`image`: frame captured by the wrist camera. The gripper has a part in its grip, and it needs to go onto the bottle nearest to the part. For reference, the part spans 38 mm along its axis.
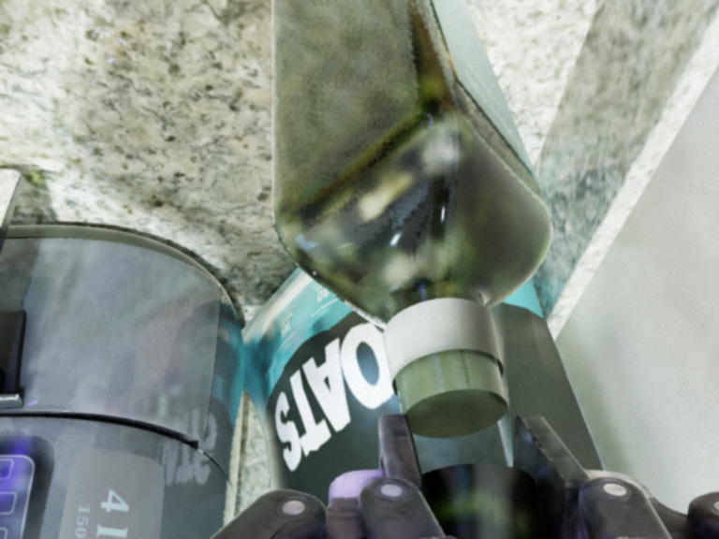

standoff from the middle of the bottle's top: 19.6 mm
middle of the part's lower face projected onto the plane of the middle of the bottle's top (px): (454, 414)
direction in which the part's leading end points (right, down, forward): [0.00, -0.76, 0.65]
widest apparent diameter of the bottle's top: 106 px
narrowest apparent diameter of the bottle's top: 47 px
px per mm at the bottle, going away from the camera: 1.7
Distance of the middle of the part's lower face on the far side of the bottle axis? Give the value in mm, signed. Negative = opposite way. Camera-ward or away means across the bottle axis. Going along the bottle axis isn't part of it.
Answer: -0.3
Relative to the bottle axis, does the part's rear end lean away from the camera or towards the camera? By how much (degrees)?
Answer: 2° towards
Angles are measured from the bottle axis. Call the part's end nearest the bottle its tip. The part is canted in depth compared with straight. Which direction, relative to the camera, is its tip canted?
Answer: Away from the camera
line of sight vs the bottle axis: 65°
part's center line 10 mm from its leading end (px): (475, 533)
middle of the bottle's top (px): (454, 415)
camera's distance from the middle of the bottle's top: 16.8 cm
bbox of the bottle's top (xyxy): [402, 389, 507, 438]
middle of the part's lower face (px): (470, 489)
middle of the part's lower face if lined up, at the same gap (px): (470, 490)
